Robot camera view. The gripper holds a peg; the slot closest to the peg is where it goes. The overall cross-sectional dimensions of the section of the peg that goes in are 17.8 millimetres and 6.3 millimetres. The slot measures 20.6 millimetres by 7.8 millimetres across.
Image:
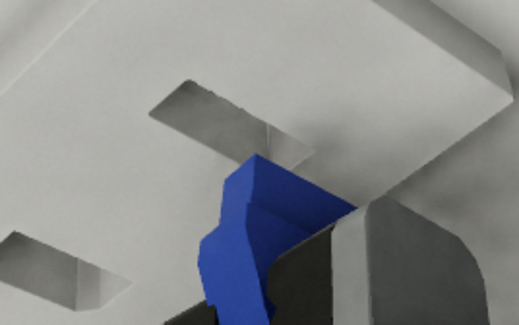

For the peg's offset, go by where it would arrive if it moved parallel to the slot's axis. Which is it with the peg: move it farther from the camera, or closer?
Move it closer to the camera, 1 mm.
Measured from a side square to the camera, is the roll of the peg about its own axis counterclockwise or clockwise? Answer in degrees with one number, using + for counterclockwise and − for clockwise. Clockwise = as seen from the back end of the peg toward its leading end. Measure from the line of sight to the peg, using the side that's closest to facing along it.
-35
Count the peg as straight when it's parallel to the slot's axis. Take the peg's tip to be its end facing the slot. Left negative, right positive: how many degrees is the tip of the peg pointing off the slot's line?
8°
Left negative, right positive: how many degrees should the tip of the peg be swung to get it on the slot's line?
-8°
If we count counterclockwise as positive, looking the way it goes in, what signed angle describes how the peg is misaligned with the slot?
6°
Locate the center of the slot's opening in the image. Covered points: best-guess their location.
[233, 133]
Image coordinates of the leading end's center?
[301, 199]
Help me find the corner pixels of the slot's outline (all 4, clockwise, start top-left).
[146, 115], [187, 79], [315, 150], [274, 182]
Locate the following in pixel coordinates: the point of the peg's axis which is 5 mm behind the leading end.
[298, 232]
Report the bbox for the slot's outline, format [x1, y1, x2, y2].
[146, 79, 315, 182]
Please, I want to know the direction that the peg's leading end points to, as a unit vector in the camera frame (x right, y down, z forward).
[0.06, -0.76, 0.65]
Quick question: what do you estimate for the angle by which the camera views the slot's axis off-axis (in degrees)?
48°
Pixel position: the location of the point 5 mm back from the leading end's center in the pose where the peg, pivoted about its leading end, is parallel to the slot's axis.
[305, 232]
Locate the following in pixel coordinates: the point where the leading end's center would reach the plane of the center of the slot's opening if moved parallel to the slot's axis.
[292, 132]
